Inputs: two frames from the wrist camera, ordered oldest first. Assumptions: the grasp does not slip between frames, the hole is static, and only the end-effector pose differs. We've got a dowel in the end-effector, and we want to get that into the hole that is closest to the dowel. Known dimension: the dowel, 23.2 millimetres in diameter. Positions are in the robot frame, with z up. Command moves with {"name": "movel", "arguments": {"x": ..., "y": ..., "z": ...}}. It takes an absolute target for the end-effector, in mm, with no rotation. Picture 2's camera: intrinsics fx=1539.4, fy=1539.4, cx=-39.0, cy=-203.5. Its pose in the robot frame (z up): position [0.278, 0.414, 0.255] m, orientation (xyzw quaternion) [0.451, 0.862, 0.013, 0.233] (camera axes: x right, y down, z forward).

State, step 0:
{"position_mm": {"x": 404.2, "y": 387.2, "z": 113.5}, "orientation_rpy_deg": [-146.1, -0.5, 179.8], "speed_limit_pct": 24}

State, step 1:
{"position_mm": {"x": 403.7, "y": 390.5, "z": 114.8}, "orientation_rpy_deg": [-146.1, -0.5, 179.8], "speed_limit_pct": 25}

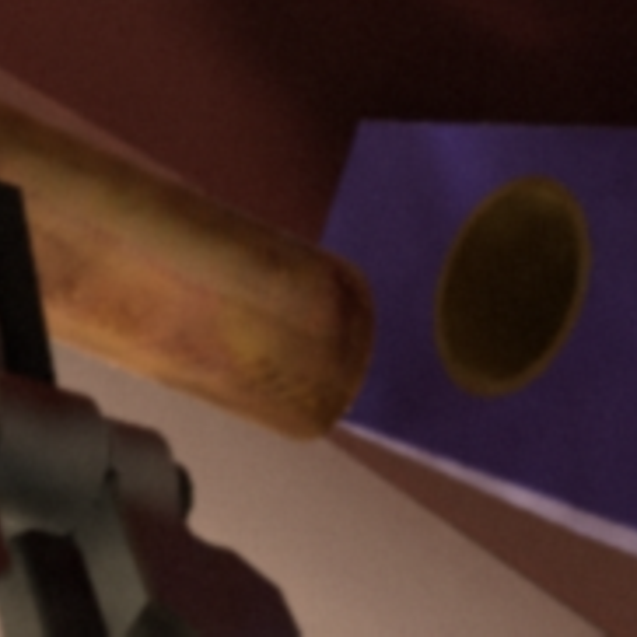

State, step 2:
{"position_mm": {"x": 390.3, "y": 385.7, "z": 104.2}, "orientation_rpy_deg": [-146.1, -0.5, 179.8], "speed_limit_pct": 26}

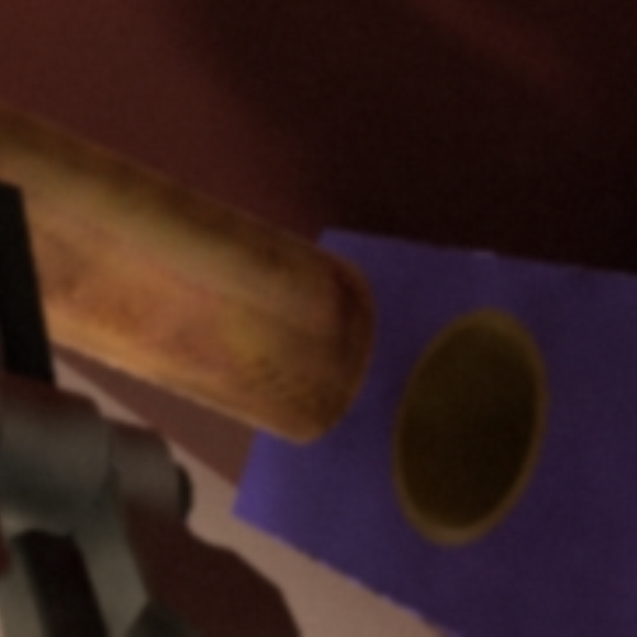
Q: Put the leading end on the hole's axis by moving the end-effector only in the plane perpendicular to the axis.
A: {"name": "movel", "arguments": {"x": 385.4, "y": 388.8, "z": 111.2}}
